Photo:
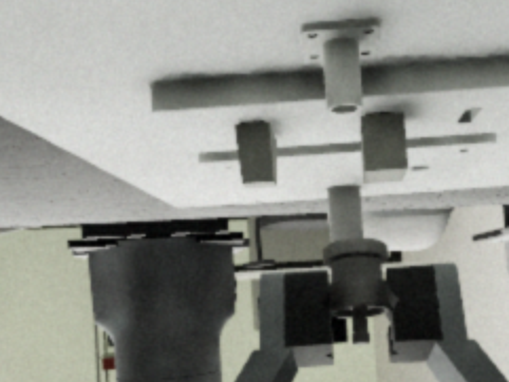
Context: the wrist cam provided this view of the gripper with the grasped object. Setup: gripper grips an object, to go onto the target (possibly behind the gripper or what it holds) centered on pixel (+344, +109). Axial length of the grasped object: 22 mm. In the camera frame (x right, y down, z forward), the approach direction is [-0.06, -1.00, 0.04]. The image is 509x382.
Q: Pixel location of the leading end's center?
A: (354, 248)
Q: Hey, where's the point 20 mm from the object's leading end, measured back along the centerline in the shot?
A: (360, 335)
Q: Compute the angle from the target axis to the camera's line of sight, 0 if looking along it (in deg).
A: 74°
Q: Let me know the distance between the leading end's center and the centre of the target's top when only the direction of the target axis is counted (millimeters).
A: 32.0 mm
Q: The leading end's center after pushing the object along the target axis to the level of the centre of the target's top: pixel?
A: (345, 109)
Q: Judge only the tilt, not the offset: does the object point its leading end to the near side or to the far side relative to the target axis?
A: far side
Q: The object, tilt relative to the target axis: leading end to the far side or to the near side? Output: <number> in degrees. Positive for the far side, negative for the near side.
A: +14
